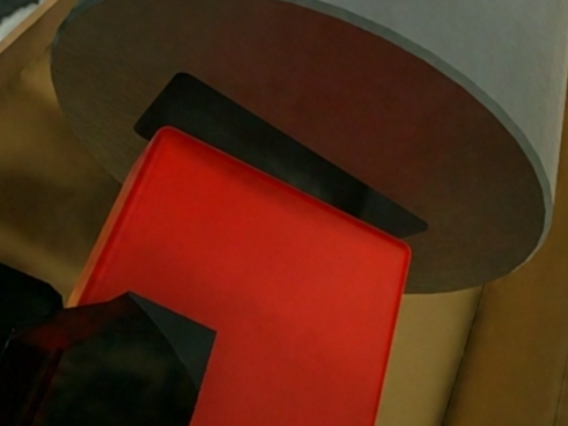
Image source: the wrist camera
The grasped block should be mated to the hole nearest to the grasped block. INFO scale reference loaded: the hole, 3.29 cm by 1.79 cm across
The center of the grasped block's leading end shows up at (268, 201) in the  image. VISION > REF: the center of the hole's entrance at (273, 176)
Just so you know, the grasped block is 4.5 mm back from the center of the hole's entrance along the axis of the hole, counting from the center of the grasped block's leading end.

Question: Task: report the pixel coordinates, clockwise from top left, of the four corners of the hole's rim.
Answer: (180, 67), (435, 227), (343, 257), (130, 129)
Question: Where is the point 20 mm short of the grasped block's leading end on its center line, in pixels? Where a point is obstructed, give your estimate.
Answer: (203, 389)
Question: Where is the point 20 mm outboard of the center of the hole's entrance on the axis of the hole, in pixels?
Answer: (208, 341)
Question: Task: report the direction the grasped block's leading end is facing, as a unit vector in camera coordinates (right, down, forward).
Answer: [0.33, -0.81, 0.48]
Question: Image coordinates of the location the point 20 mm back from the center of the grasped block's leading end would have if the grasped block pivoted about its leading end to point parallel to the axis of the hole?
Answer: (195, 384)
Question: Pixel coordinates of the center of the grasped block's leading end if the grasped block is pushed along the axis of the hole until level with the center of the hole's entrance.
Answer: (281, 167)
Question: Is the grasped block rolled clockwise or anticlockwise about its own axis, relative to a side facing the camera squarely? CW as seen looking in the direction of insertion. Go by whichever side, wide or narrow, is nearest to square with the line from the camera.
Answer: Clockwise
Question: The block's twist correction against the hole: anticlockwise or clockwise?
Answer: The twist correction is clockwise.
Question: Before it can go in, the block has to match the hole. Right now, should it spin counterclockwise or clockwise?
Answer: clockwise
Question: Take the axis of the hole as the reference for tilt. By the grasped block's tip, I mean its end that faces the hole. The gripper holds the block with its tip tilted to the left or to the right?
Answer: The tip is tilted to the left.
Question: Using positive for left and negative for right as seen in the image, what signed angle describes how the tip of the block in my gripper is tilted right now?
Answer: 2°
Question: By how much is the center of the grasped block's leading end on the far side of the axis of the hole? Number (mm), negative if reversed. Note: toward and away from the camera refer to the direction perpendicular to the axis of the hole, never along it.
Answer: -2.7
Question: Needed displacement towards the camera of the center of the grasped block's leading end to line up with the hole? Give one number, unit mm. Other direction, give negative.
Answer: -2.7
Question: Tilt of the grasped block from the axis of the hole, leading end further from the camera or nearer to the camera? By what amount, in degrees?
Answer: Nearer, 4°
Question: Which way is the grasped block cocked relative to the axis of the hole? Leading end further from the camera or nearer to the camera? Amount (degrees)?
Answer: Nearer, 4°
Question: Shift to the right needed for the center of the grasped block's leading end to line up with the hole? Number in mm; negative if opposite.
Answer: -0.4
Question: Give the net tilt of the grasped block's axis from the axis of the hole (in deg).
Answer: 4°
